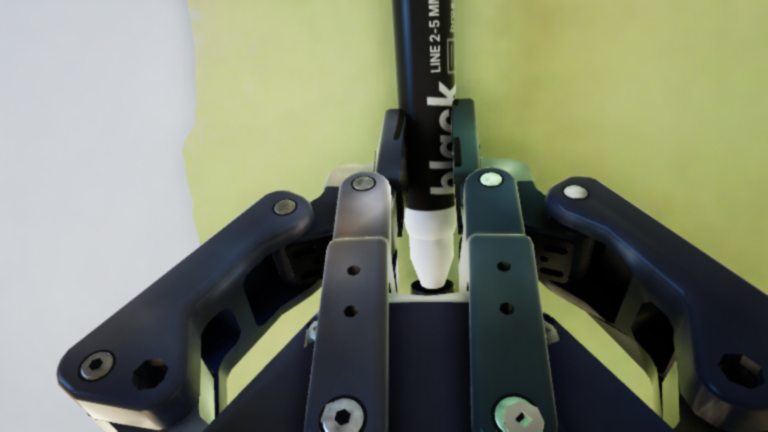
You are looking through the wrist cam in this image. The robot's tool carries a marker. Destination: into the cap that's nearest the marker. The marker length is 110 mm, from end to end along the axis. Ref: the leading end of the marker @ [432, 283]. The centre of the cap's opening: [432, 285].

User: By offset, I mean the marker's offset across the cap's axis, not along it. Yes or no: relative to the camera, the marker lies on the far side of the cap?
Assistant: No

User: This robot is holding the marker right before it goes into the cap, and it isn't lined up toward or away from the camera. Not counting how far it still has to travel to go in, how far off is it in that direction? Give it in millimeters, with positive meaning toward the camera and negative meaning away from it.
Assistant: +1.6 mm

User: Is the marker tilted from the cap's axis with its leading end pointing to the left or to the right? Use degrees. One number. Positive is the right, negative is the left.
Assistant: -1

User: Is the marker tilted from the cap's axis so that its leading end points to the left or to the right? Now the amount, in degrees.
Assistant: 1° left

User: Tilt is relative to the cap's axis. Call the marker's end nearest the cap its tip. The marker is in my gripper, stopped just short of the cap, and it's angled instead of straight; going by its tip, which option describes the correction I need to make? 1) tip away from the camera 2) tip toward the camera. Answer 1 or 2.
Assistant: 2

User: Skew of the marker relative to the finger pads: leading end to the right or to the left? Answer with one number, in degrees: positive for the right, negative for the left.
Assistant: 1

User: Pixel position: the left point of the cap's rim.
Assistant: [410, 286]

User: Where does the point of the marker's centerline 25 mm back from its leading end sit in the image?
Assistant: [430, 213]

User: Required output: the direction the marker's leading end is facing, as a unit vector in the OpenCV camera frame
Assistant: [0.06, 0.95, 0.30]

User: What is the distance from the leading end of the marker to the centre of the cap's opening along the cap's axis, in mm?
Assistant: 1.3

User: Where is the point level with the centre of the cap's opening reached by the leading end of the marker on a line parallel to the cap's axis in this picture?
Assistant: [433, 287]
